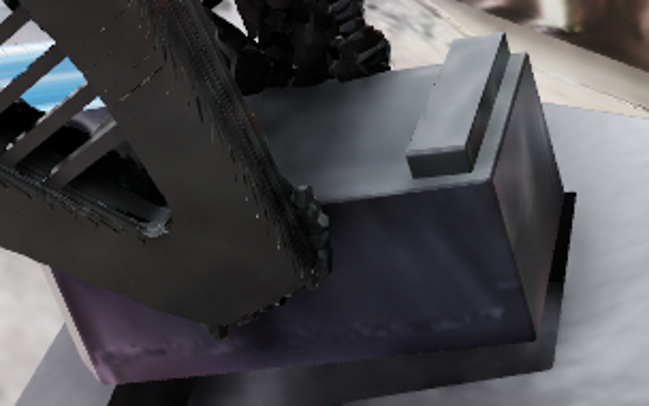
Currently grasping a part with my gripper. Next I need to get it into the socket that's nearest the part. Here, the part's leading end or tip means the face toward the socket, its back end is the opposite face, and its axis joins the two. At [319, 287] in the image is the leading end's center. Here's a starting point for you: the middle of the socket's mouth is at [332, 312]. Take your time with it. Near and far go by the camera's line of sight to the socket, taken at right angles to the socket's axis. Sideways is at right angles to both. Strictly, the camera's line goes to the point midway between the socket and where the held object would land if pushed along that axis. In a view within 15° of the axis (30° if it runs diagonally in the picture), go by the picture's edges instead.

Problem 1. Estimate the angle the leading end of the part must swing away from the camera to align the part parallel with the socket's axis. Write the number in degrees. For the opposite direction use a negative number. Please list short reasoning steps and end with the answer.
If it were straight, the part would be seen about 56° from end-on
It's seen about 58° from end-on
Its back end leans 58 - 56 = 2° farther from the camera, so its leading end points closer to the camera
Answer: +2
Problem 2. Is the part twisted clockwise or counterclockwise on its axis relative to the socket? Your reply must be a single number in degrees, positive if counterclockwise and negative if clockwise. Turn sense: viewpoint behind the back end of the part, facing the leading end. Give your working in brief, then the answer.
Across its leading end, its midline runs from [113, 305] to [550, 266]
Matched to the socket, that would run from [114, 303] to [550, 268]
So it's rolled about 1° counterclockwise
Answer: +1
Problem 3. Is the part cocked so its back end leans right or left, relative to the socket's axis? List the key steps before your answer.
Leading end at [319, 287]
20 mm back along its center line: [268, 142]
If it were straight, that would be at [249, 154]
The difference has a component of 21.4 px right
At about 8.98 px/mm, that's 21.4 / 8.98 = 2.4 mm
Its back end leans asin(2.4 / 20) = 7° that way, so its leading end points left
Answer: Right
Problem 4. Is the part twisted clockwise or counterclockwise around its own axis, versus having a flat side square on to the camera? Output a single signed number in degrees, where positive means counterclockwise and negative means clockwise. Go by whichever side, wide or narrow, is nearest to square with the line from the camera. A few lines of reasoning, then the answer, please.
Across its leading end, its midline runs from [113, 305] to [550, 266]
Square to the camera, that would run from [89, 376] to [537, 202]
So it's rolled about 28° clockwise
Answer: -28
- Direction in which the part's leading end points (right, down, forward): [0.27, 0.90, 0.34]
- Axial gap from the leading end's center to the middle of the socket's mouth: 4.1 mm
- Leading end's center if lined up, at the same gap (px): [319, 286]
